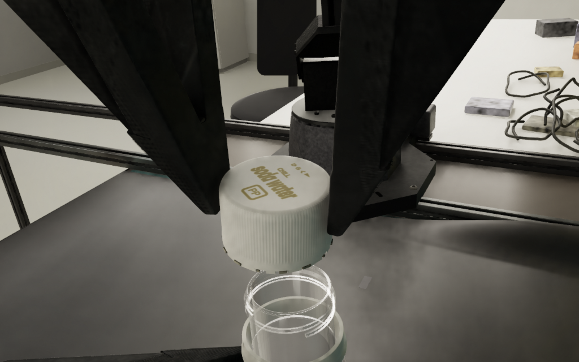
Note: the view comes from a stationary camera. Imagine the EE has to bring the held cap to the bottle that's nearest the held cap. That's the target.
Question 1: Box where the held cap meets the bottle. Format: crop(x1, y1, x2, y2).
crop(150, 102, 410, 362)
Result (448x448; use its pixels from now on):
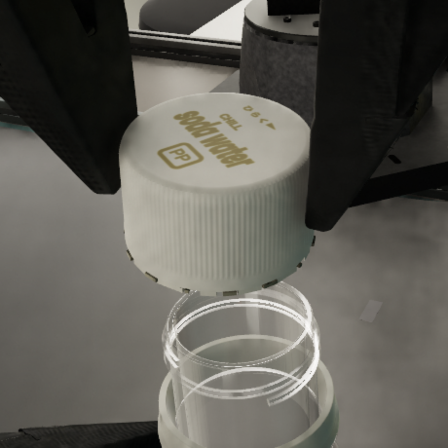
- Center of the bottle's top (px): (239, 317)
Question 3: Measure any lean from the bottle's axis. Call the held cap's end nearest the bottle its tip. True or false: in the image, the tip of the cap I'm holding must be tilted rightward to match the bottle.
True
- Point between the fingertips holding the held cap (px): (210, 207)
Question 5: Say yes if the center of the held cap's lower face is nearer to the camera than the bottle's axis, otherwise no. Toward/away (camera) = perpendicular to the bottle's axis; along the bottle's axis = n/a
No
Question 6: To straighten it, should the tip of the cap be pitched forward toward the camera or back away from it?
The tip should be pitched forward toward the camera.
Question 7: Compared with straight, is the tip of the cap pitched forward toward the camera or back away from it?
The tip is pitched back away from the camera.
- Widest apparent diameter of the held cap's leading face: 190 px
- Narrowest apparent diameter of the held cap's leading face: 118 px
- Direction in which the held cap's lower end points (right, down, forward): [0.00, 0.85, 0.53]
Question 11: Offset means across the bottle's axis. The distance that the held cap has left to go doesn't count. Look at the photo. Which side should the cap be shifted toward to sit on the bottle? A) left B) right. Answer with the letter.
B
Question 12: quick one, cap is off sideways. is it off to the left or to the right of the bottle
to the left
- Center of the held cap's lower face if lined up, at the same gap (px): (232, 243)
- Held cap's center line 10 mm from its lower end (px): (218, 182)
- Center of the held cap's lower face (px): (219, 233)
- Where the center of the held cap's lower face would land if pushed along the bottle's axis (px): (227, 307)
